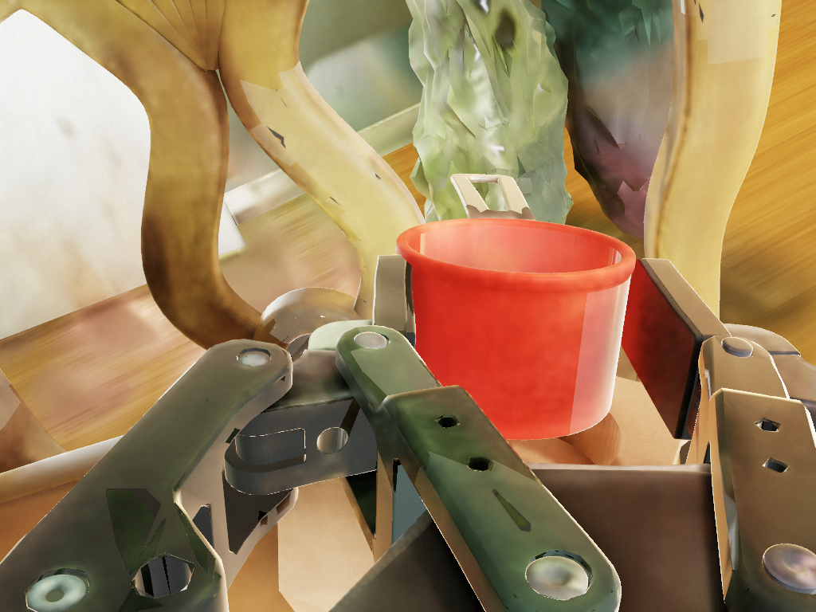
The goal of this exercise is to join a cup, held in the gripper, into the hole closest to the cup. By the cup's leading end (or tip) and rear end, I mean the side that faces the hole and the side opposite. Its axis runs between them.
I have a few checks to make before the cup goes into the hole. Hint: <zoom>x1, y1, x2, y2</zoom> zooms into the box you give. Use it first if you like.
<zoom>270, 140, 700, 570</zoom>
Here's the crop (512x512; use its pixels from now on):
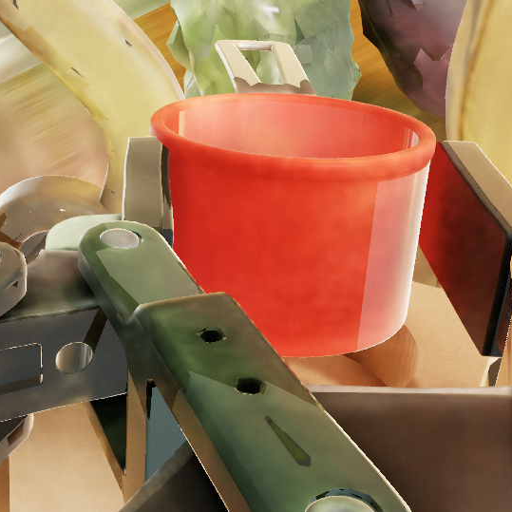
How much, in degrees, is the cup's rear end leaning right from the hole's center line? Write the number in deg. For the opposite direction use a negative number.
-2
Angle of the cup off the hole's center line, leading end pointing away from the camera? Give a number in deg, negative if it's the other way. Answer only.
-5
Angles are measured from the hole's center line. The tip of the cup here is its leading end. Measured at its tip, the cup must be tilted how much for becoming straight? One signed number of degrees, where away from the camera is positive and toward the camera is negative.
+5°
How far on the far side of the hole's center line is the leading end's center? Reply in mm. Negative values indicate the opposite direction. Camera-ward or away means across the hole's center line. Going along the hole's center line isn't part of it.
2.2
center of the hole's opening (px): (285, 334)
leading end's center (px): (276, 299)
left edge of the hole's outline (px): (157, 316)
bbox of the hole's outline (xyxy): [156, 272, 418, 413]
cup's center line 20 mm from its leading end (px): (284, 202)
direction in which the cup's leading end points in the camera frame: [-0.03, 0.95, 0.32]
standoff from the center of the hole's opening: 6.2 mm
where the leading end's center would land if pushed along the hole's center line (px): (273, 326)
